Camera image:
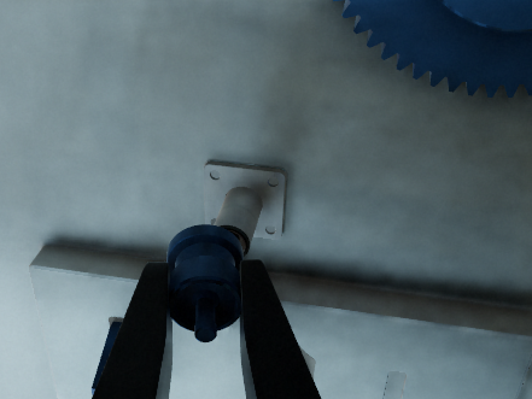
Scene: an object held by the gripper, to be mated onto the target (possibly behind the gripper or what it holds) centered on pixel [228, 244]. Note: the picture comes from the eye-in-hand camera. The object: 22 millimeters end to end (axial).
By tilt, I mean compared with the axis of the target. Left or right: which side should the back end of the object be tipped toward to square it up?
Left
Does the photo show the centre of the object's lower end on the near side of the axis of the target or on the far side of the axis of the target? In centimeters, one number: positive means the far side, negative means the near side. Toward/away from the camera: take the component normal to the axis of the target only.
0.14
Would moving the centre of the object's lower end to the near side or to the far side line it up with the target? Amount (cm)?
Near side, 0.14 cm
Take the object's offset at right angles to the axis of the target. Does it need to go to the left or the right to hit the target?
right
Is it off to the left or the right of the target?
left
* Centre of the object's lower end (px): (205, 253)
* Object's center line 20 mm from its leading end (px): (205, 326)
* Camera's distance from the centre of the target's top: 13.2 cm
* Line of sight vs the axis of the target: 39°
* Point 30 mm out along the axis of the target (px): (189, 353)
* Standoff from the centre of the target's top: 0.37 cm
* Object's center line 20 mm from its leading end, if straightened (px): (176, 324)
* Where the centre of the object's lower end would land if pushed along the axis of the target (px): (209, 242)
